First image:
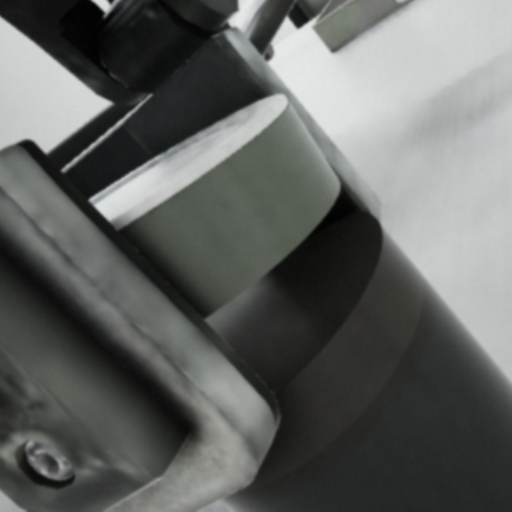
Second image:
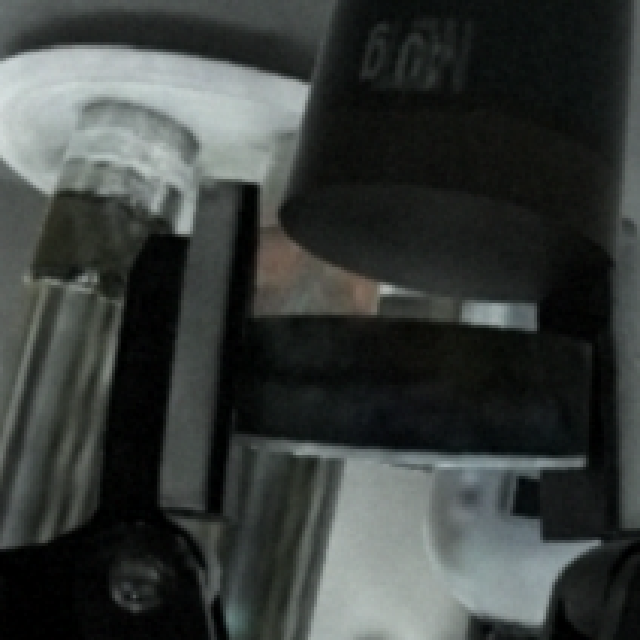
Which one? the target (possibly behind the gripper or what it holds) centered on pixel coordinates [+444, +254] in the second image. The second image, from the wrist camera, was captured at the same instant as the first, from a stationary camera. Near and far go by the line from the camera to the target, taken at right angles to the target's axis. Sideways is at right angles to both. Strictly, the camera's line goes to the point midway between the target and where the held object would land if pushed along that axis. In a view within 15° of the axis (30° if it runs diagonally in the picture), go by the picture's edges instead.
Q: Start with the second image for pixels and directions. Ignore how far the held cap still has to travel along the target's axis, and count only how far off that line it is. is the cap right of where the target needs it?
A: no
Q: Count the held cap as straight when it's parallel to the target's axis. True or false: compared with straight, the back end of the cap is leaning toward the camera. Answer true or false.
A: false
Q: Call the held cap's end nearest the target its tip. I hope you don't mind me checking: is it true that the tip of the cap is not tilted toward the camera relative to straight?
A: No
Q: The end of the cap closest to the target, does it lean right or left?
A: It leans left.
